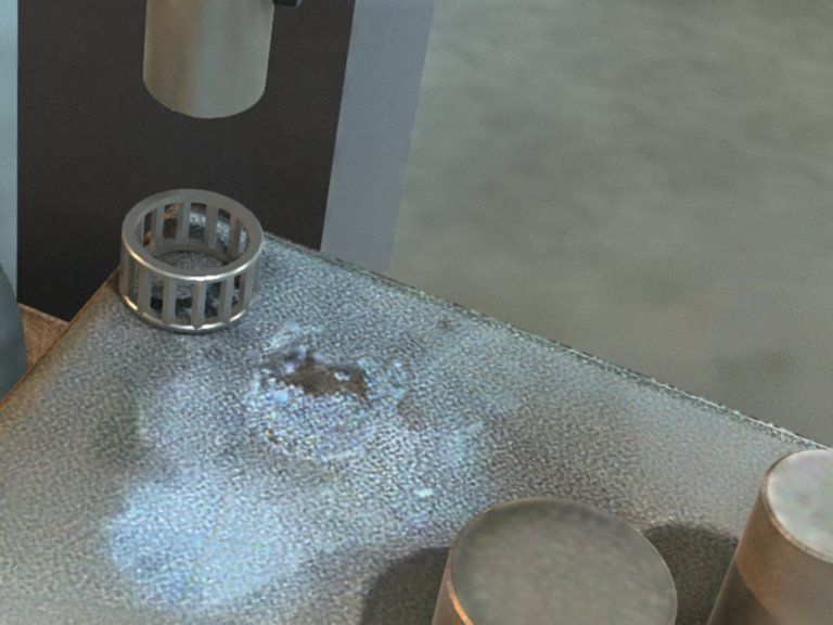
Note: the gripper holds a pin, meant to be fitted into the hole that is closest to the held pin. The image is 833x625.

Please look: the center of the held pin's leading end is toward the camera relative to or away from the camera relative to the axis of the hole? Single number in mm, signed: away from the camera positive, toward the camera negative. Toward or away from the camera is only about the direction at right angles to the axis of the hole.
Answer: -2.2
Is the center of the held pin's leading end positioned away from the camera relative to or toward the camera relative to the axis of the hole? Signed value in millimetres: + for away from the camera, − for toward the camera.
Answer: -2.2
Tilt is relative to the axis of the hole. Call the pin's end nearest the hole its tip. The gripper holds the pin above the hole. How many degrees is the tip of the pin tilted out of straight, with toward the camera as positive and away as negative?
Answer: -4°
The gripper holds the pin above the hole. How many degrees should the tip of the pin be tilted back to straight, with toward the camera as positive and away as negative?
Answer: +4°
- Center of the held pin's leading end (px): (204, 80)
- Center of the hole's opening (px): (193, 232)
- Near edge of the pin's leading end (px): (201, 120)
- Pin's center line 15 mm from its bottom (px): (210, 6)
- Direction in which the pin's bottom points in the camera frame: [-0.15, 0.69, 0.71]
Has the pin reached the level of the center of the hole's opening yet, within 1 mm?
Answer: No
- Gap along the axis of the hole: 33.8 mm
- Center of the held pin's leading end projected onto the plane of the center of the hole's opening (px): (191, 239)
